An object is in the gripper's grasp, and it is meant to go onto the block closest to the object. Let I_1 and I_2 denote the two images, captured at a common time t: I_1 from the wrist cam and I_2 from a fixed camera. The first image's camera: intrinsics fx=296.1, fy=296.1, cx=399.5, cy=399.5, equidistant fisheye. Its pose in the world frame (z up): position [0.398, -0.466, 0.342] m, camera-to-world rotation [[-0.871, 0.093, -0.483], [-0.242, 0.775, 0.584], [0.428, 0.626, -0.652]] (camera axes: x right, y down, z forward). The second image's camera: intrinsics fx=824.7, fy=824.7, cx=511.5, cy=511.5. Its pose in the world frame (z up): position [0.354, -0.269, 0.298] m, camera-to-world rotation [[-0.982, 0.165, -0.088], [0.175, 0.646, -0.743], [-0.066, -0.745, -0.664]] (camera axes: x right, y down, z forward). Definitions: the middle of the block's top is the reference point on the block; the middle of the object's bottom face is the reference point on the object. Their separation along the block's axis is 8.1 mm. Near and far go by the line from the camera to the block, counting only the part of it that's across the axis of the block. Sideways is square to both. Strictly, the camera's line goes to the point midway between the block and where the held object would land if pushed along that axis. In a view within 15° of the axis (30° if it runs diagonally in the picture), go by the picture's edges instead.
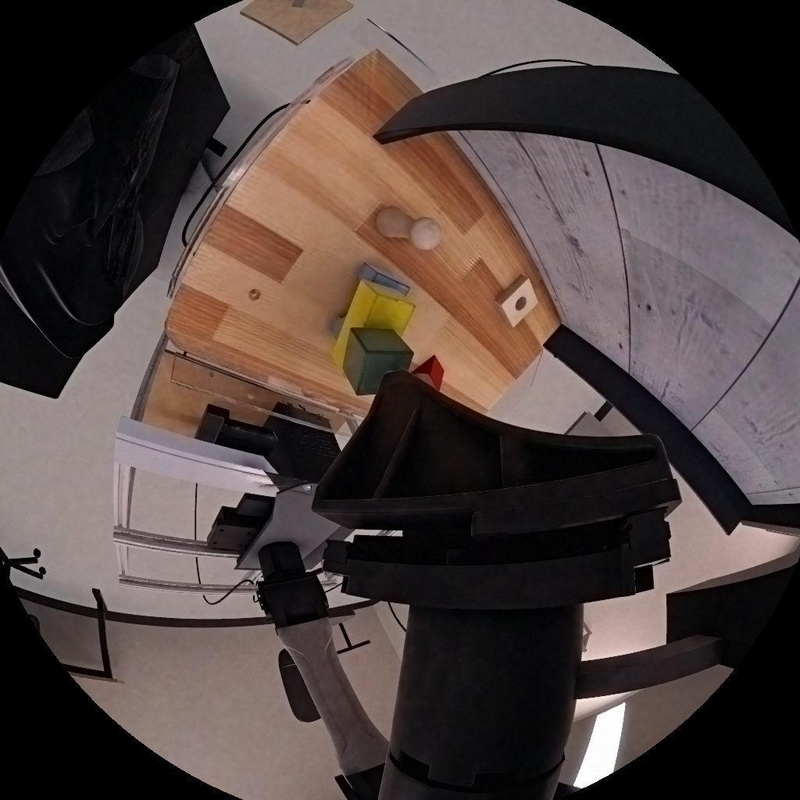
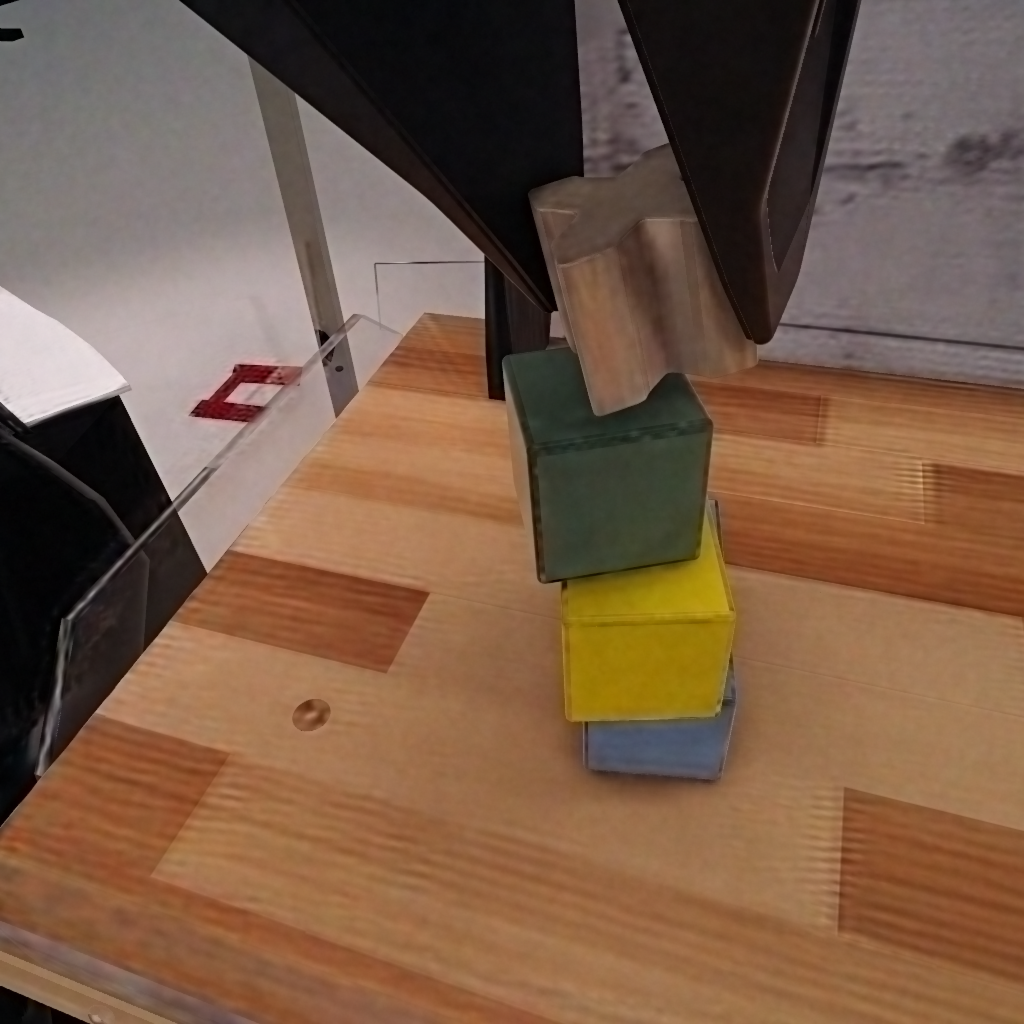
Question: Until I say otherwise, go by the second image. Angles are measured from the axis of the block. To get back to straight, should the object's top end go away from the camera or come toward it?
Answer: Away
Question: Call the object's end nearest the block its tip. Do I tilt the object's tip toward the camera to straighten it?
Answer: Yes.
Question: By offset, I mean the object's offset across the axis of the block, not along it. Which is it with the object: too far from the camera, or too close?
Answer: Too close to the camera, 2.1 mm.
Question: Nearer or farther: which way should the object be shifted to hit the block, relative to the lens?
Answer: Farther
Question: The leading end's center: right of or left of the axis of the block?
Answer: Right
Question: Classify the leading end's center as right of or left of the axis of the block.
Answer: Right
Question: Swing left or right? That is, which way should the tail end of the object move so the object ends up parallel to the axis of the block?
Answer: Right
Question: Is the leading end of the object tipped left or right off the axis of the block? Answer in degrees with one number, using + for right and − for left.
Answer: 11
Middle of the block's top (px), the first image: (385, 374)
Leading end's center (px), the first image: (401, 389)
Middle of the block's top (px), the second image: (601, 384)
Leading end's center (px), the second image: (655, 348)
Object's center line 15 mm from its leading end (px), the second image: (640, 262)
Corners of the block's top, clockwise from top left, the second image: (500, 352), (663, 330), (718, 422), (526, 450)
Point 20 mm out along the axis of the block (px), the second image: (602, 269)
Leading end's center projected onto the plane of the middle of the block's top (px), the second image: (653, 392)
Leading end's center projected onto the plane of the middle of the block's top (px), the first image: (395, 380)
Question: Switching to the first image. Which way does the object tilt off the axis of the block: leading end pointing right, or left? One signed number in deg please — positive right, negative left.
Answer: 10
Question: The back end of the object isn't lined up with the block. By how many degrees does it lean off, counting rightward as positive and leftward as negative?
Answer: -10°
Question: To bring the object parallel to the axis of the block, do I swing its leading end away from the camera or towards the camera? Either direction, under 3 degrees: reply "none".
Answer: Towards
